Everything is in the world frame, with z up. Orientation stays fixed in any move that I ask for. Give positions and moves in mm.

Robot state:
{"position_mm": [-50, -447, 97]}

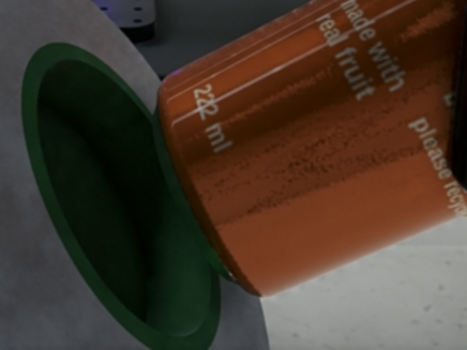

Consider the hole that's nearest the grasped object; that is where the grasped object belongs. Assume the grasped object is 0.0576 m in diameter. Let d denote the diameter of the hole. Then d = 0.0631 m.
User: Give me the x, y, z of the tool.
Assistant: [-50, -447, 97]
